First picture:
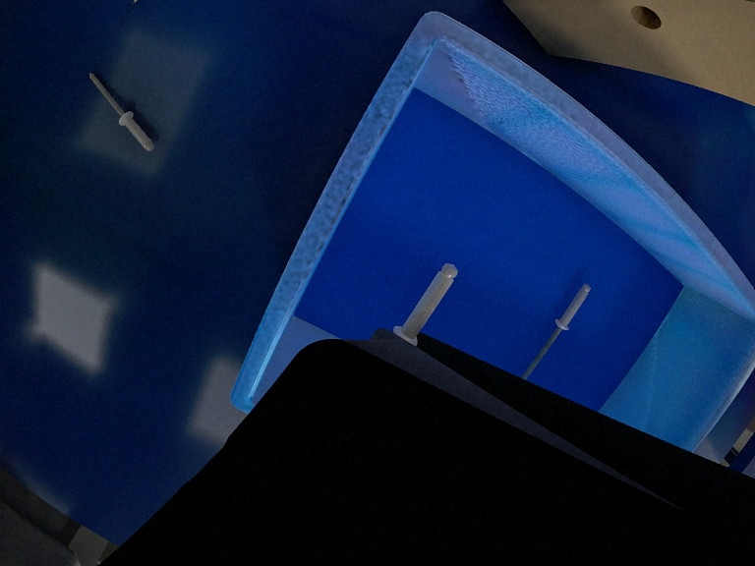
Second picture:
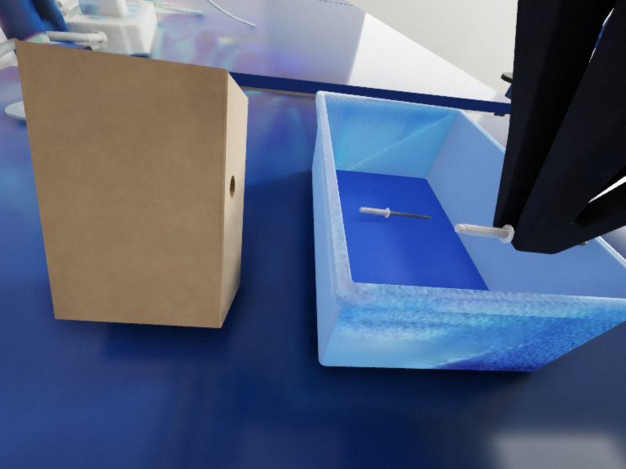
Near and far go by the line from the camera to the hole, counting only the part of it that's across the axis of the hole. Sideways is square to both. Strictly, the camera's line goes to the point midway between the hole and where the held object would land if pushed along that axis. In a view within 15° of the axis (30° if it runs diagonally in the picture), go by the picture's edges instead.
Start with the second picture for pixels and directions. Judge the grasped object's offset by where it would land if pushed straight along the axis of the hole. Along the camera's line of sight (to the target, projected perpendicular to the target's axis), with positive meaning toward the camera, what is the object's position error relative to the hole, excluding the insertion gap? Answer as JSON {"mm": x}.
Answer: {"mm": 8.8}

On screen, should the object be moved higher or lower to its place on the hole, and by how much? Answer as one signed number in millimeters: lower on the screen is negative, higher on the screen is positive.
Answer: +6.0 mm
